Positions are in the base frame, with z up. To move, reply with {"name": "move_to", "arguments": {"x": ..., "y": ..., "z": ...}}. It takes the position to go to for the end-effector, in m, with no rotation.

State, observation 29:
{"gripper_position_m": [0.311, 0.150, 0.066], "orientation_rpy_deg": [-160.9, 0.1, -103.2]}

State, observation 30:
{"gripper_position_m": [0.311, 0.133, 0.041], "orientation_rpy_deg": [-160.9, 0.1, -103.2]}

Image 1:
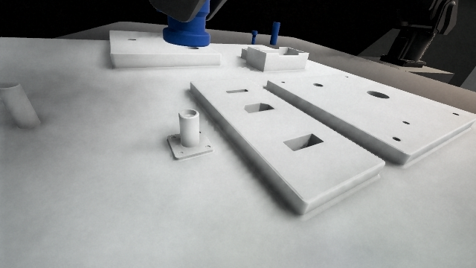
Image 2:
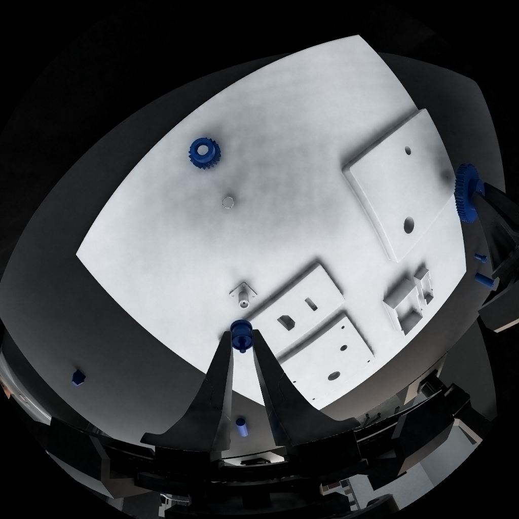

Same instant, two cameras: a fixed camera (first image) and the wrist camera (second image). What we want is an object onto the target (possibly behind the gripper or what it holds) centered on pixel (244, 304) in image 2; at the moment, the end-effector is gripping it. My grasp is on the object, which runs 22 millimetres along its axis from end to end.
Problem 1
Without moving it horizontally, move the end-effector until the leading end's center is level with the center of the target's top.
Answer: {"name": "move_to", "arguments": {"x": 0.311, "y": 0.133, "z": 0.014}}

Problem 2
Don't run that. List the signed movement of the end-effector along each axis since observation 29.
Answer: [0.000, -0.017, -0.025]

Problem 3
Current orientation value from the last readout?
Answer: [-160.9, 0.1, -103.2]
